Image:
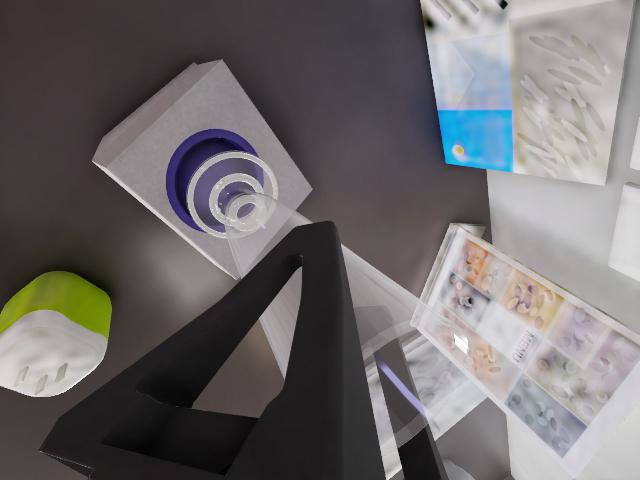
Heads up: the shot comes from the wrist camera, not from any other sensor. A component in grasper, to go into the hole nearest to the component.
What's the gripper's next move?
Swing the component's rear end 13° toward the top of the picture and 8° away from the viewer, pivoting on its leading end. Move the component 4.7 mm toward the top of the picture and 1.4 mm toward the viewer. Then guide it straight in.
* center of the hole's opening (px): [219, 183]
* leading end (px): [234, 196]
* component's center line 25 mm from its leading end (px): [247, 212]
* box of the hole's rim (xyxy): [174, 137, 257, 225]
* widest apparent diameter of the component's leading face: 93 px
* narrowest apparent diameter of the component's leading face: 85 px
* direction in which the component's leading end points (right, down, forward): [-0.46, -0.44, 0.77]
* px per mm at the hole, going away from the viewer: 1.5
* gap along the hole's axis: 19.7 mm
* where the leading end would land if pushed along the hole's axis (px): [218, 190]
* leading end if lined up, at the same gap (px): [234, 188]
